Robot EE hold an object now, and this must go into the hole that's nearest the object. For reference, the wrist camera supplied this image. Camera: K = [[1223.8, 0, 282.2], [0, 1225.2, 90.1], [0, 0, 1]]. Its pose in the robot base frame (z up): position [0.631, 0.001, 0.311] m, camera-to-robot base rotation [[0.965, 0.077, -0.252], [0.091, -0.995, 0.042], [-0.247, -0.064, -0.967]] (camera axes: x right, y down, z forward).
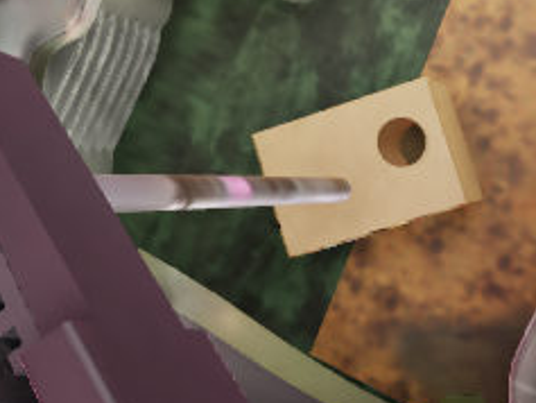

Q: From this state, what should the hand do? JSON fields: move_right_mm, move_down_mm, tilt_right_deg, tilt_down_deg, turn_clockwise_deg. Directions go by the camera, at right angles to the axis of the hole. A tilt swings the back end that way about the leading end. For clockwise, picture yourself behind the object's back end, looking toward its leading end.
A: {"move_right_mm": 9.0, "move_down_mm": -10.2, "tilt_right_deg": 6, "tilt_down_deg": 1, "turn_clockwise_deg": 0}
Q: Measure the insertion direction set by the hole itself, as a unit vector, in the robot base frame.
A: [0.00, 0.00, -1.00]
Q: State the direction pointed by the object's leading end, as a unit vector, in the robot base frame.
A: [0.10, 0.00, -1.00]
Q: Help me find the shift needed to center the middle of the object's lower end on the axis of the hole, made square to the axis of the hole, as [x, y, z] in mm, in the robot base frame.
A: [8.0, 11.0, 0.0]
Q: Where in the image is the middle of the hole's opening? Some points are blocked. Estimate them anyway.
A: x=401, y=142
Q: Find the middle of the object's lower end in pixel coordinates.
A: x=341, y=189
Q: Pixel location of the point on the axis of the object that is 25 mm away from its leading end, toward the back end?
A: x=301, y=190
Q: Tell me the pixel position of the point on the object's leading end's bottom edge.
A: x=341, y=202
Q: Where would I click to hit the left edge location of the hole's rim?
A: x=376, y=142
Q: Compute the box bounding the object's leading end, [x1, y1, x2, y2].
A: [329, 177, 353, 202]
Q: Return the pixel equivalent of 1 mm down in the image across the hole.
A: 4.5
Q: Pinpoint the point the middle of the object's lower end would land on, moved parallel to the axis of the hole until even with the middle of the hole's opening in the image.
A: x=361, y=188
